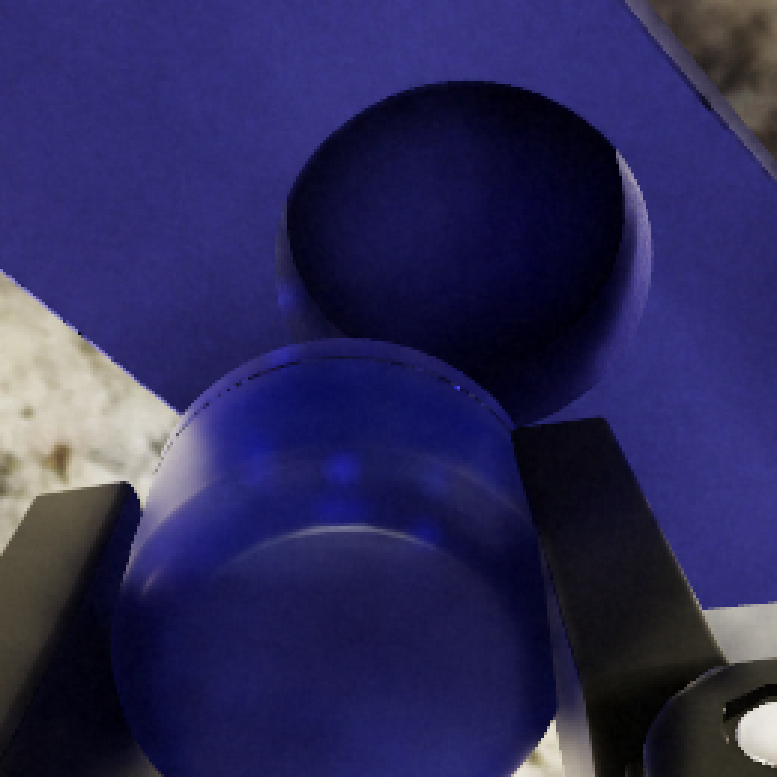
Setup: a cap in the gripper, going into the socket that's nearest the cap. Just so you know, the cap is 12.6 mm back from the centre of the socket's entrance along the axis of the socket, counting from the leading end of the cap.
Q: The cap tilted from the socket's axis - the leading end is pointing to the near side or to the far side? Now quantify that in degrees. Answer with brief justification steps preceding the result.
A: If it were straight, the cap would be seen about 33° from end-on
It's seen about 29° from end-on
Its back end leans 33 - 29 = 4° to the near side, so its leading end points to the far side
So: 4° to the far side
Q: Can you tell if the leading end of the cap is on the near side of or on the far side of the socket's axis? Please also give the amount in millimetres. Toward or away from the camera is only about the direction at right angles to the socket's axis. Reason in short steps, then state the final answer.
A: Leading end at (348, 515), socket at (465, 271)
Gap along the axis ≈ 12.6 mm
Pushed straight in, it lands at (352, 439)
Its miss has a component of 163.2 px to the far side
Scale that way ≈ 10.47 px/mm
Offset = 163.2 / 10.47 = 15.6 mm
So: 15.6 mm to the far side
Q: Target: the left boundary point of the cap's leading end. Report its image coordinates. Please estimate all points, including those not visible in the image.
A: (153, 526)
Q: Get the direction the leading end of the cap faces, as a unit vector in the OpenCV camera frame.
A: [-0.09, -0.39, 0.92]
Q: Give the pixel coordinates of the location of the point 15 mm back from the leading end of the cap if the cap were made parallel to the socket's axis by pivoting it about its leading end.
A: (342, 633)
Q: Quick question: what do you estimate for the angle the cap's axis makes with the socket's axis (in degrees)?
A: 4
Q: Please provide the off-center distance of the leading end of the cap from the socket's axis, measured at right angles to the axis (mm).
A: 18.7
